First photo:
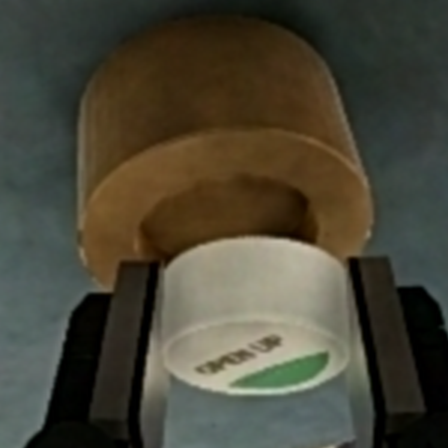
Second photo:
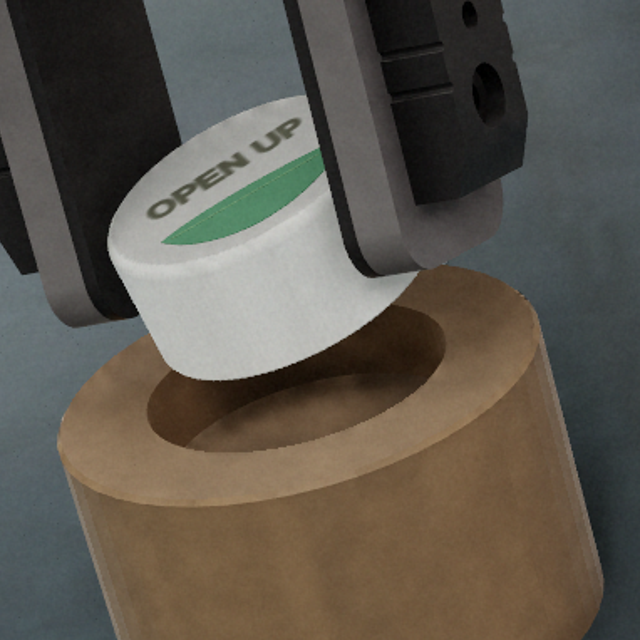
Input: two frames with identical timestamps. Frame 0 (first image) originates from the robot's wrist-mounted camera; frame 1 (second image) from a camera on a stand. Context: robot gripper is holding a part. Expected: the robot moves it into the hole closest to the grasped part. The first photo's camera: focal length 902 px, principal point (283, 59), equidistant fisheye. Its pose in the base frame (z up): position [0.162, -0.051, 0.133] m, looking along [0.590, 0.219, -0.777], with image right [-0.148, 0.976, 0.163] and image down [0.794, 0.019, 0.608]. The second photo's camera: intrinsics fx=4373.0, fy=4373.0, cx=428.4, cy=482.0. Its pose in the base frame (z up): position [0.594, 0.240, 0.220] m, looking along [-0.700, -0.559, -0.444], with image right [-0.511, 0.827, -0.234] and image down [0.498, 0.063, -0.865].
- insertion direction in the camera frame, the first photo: [-0.16, -0.61, 0.78]
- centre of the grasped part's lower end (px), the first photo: (255, 285)

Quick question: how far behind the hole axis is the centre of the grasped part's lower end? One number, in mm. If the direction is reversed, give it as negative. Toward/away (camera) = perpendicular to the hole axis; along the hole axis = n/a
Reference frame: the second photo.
-1.9
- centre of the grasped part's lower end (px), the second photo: (297, 287)
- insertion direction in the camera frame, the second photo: [0.23, 0.86, 0.44]
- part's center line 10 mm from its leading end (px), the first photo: (255, 339)

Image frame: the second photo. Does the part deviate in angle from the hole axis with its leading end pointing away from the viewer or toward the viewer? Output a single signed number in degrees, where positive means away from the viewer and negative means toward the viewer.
3

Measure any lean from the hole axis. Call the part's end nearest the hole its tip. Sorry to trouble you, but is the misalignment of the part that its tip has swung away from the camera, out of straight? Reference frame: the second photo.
Yes
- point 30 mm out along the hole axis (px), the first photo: (252, 386)
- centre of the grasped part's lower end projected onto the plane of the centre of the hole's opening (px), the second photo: (322, 376)
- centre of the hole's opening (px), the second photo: (296, 375)
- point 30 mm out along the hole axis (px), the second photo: (222, 114)
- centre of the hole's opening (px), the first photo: (228, 239)
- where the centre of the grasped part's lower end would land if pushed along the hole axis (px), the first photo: (246, 238)
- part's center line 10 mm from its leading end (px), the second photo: (255, 208)
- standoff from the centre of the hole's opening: 10.4 mm

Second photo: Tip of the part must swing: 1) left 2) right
1

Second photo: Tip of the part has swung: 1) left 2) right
2

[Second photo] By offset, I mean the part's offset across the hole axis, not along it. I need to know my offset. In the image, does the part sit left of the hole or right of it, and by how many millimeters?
Right of it, 2.6 mm

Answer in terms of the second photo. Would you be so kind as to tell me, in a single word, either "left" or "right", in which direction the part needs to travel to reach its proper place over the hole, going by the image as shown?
left

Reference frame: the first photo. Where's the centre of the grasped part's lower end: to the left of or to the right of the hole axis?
right

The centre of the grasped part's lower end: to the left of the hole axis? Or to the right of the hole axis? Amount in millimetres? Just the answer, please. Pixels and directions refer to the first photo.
3.2 mm right
